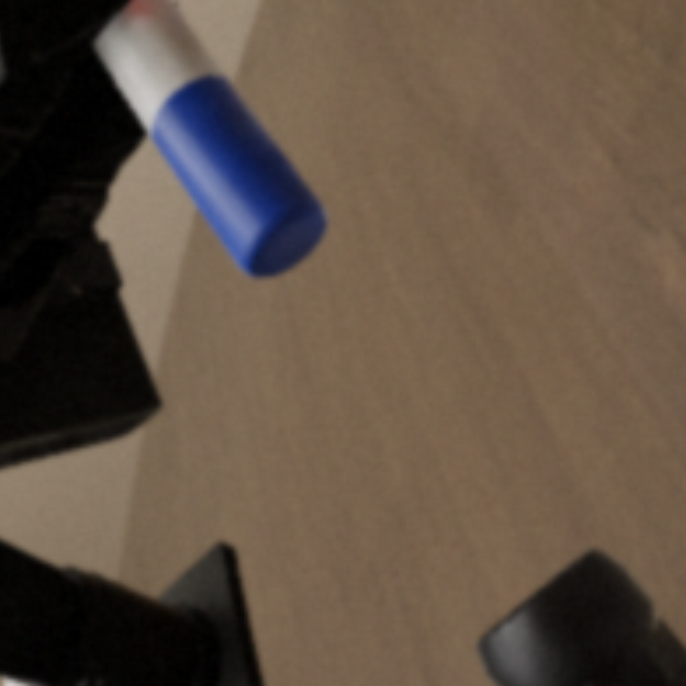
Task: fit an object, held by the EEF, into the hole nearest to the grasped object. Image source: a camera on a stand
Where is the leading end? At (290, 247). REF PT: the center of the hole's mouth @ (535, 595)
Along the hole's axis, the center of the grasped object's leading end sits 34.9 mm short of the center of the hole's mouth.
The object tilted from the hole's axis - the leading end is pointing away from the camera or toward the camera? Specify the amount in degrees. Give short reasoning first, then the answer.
Leading end at (290, 247)
30 mm back along its center line: (133, 24)
If it were straight, that would be at (131, 20)
The difference has a component of 4.5 px away from the camera
At about 6.31 px/mm, that's 4.5 / 6.31 = 0.7 mm
Its rear end leans asin(0.7 / 30) = 1° that way, so its leading end points toward the camera
=> toward, 1°

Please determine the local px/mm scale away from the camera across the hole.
0.2

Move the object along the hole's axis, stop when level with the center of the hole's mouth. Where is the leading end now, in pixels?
(552, 582)
